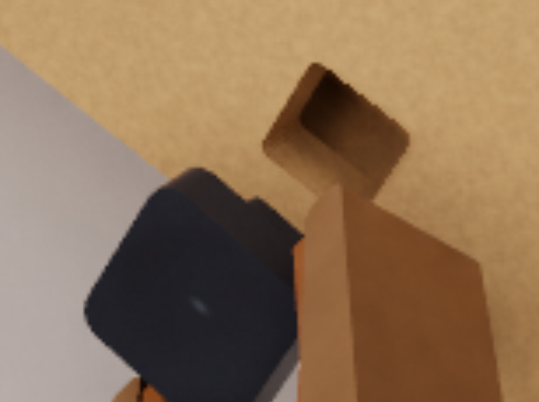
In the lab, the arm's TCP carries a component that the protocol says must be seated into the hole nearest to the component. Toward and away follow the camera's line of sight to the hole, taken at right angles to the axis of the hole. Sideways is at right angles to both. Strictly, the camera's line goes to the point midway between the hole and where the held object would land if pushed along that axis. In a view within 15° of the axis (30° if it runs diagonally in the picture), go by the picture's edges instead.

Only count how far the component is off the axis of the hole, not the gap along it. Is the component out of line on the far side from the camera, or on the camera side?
On the far side from the camera, 4.5 mm.
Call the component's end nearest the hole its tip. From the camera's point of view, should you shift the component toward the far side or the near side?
The near side
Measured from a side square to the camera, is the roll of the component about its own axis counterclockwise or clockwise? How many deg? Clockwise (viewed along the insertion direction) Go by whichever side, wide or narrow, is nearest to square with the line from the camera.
21° counterclockwise
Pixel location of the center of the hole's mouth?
(334, 143)
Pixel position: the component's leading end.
(269, 265)
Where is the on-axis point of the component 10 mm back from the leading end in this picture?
(202, 306)
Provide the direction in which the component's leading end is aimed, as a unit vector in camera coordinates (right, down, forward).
[0.39, -0.18, 0.90]
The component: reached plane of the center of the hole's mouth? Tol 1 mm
no
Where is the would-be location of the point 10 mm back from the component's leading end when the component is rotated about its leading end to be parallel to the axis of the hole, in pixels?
(205, 321)
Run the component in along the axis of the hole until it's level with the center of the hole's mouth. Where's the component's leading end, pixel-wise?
(333, 208)
